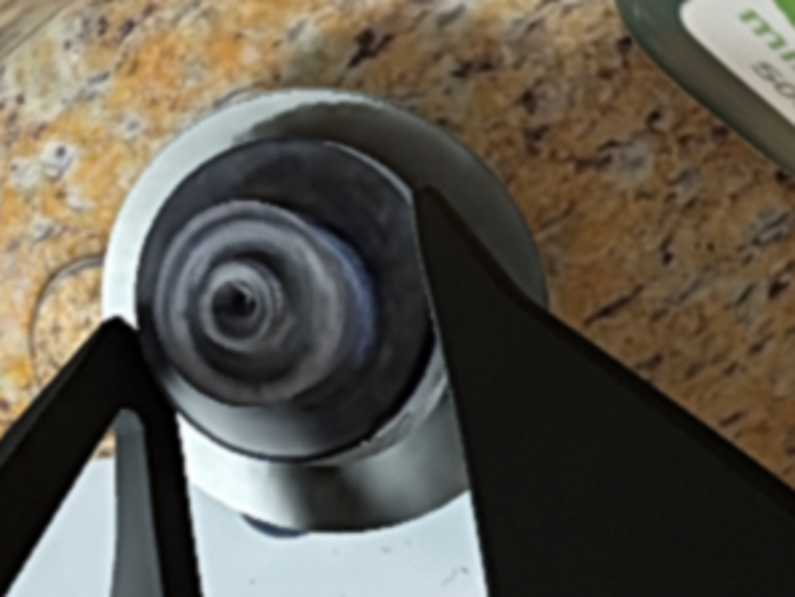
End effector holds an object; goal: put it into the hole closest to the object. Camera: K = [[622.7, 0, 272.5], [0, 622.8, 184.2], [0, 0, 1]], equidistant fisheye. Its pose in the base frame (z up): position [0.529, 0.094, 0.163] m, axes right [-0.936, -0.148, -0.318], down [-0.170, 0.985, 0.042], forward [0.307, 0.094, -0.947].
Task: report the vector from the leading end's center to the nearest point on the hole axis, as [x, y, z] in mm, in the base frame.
[-1.4, 7.0, 0.0]
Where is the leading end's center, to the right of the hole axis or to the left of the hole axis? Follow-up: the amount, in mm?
0.3 mm left
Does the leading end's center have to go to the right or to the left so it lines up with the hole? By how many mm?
0.3 mm right
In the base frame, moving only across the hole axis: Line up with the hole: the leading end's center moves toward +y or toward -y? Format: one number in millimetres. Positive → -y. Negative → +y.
-7.0
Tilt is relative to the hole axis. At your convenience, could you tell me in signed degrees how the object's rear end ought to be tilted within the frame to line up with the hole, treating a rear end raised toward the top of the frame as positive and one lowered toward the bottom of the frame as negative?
-10°
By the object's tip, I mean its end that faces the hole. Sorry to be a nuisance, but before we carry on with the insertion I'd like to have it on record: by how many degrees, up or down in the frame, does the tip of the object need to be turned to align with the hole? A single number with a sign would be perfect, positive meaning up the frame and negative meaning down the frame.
+10°
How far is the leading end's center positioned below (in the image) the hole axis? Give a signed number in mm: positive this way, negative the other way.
-7.1
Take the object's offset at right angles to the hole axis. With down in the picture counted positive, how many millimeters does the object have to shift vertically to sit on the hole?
7.1 mm
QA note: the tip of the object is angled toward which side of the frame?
Right
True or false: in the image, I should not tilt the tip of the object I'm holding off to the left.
False
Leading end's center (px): (288, 300)
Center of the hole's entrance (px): (303, 331)
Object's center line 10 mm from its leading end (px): (262, 302)
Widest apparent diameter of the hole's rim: 296 px
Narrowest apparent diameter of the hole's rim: 276 px
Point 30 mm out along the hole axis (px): (236, 394)
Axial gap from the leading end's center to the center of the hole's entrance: 7.9 mm
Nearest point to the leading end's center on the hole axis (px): (289, 344)
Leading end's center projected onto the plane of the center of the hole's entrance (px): (302, 289)
